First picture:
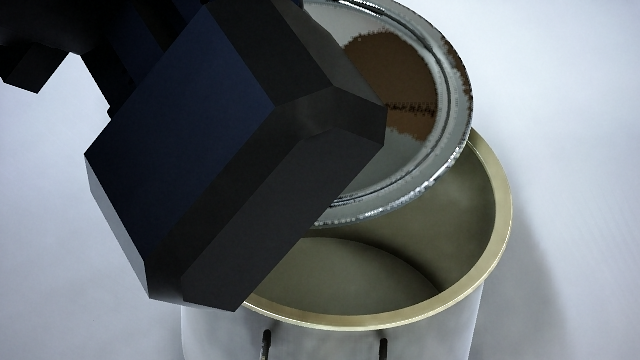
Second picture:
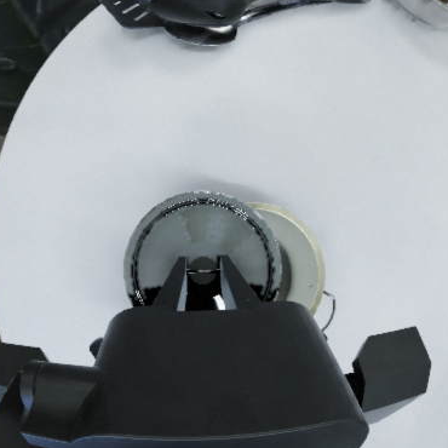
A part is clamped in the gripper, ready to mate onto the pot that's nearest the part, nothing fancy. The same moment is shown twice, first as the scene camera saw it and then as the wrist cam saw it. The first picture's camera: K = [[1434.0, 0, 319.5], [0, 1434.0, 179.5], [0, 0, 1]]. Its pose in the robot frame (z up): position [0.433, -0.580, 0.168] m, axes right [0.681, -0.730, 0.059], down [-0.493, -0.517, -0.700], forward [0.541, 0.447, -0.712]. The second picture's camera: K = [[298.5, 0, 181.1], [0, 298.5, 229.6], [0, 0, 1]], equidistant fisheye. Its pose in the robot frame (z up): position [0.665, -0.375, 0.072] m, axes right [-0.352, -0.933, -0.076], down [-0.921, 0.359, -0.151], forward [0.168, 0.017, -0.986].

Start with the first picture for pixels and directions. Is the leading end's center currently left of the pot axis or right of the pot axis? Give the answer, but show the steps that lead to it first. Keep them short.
Leading end at [301, 98], pot at [338, 190]
Gap along the axis ≈ 4.7 mm
Pushed straight on, it lands at [300, 110]
Its miss has a component of 44.1 px left
Scale that way ≈ 3.48 px/mm
Offset = 44.1 / 3.48 = 12.7 mm
=> left

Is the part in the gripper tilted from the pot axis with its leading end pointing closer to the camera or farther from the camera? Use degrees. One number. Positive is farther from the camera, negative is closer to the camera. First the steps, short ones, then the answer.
Leading end at [301, 98]
10 mm back along its center line: [301, 73]
If it were straight, that would be at [303, 72]
The difference has a component of 1.2 px closer to the camera
At about 2.3 px/mm, that's 1.2 / 2.3 = 0.5 mm
Its tail end leans asin(0.5 / 10) = 3° that way, so its leading end points farther from the camera
=> 3

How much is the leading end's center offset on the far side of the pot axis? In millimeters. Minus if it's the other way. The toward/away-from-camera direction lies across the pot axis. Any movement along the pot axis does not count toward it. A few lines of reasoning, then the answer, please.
Leading end at [301, 98], pot at [338, 190]
Gap along the axis ≈ 4.7 mm
Pushed straight on, it lands at [300, 110]
Its miss has a component of 76.5 px farther from the camera
Scale that way ≈ 2.43 px/mm
Offset = 76.5 / 2.43 = 31.5 mm
=> 31.5

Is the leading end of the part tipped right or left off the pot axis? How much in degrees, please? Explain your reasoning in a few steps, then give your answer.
Leading end at [301, 98]
10 mm back along its center line: [301, 73]
If it were straight, that would be at [303, 72]
The difference has a component of 1.3 px left
At about 3.48 px/mm, that's 1.3 / 3.48 = 0.4 mm
Its tail end leans asin(0.4 / 10) = 2° that way, so its leading end points right
=> 2 degrees right

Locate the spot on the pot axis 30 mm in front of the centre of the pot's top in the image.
[346, 111]

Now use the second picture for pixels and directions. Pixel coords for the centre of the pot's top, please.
[255, 276]

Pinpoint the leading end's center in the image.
[202, 270]

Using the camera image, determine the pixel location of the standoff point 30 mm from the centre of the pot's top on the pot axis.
[264, 276]

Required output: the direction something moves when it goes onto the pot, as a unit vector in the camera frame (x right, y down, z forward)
[0.08, 0.15, 0.99]

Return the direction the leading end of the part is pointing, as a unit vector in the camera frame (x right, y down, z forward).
[0.05, 0.09, 0.99]

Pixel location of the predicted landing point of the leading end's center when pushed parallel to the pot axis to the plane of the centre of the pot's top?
[202, 270]

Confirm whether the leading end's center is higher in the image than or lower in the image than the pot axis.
higher
